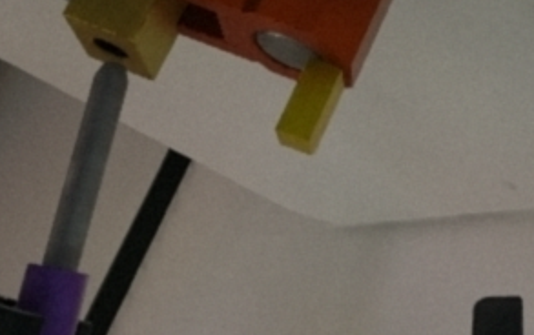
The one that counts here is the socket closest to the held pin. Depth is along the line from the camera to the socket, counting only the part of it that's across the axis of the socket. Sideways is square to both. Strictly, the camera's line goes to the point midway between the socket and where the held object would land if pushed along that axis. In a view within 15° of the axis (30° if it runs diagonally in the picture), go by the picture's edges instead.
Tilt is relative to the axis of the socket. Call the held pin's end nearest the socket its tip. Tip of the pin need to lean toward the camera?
No
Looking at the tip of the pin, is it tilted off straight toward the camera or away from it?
Toward
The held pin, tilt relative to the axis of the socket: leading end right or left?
Left
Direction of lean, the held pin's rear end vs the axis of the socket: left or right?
Right
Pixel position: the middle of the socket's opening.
(109, 49)
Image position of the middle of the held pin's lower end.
(115, 64)
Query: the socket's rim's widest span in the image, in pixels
39
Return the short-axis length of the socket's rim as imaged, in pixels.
11
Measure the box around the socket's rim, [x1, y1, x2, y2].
[92, 39, 127, 58]
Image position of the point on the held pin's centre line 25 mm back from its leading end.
(89, 160)
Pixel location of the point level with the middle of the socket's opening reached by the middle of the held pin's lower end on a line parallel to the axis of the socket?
(122, 52)
